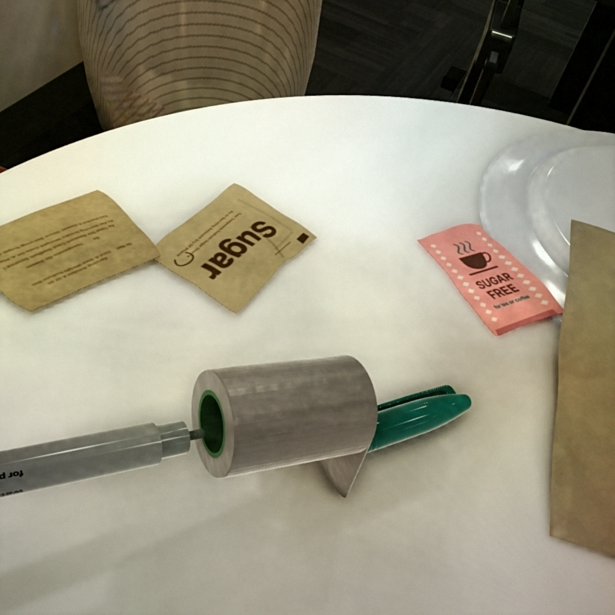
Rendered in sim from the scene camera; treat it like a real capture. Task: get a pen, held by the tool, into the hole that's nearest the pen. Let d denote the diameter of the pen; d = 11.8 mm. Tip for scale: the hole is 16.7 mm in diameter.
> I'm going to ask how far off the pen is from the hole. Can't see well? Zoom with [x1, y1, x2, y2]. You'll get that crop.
[60, 350, 260, 550]
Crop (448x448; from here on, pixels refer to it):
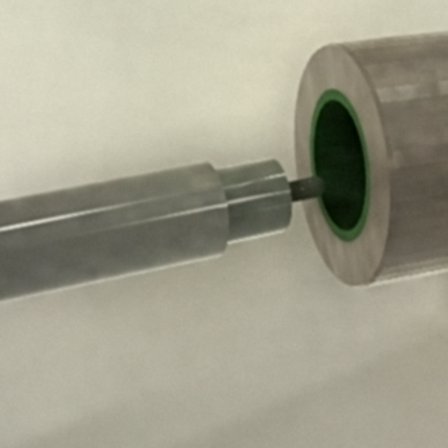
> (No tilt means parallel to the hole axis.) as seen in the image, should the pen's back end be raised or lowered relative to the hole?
it should be raised.
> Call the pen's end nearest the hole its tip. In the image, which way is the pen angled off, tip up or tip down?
Tip up
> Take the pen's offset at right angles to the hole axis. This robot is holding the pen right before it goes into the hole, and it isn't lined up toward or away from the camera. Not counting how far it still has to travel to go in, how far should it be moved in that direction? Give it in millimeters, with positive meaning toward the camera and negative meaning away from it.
+3.4 mm
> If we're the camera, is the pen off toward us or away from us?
away from us
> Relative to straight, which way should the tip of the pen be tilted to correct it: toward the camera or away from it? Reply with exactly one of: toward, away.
toward
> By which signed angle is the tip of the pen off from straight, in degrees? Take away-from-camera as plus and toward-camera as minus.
+1.6°
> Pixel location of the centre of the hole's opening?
[338, 165]
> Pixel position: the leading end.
[324, 184]
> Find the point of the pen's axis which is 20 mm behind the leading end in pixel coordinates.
[174, 215]
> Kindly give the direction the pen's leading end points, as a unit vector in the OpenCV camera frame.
[0.84, -0.09, 0.54]
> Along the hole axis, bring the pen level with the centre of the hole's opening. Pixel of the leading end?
[331, 184]
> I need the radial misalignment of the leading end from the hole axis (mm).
4.1
